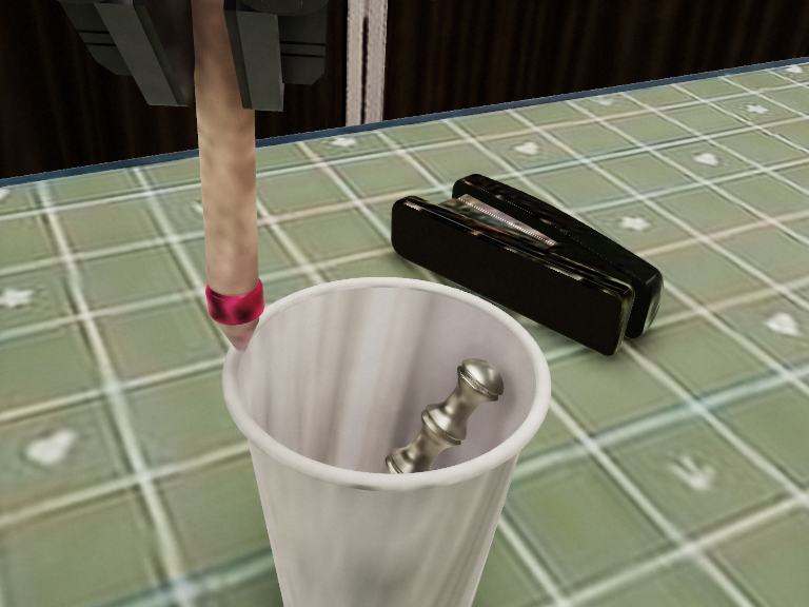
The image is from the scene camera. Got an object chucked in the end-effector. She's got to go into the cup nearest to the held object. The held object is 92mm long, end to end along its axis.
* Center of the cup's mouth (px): [388, 362]
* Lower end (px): [241, 353]
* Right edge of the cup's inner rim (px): [535, 358]
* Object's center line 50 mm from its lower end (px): [229, 145]
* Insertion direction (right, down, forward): [-0.05, 0.83, 0.56]
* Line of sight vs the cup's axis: 52 deg
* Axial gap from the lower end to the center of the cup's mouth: 0.8 mm
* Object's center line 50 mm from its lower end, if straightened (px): [225, 145]
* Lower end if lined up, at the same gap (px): [388, 359]
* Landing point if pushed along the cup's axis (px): [241, 356]

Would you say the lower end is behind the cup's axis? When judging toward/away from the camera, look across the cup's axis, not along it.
Yes

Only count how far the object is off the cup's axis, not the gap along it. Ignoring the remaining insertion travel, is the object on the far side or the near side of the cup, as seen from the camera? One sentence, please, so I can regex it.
It is on the far side.

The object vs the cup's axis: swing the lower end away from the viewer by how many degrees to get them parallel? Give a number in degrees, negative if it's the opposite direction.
0

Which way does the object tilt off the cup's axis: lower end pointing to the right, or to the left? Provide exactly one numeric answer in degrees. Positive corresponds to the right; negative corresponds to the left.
-1
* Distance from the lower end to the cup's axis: 32.9 mm
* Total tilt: 1 deg
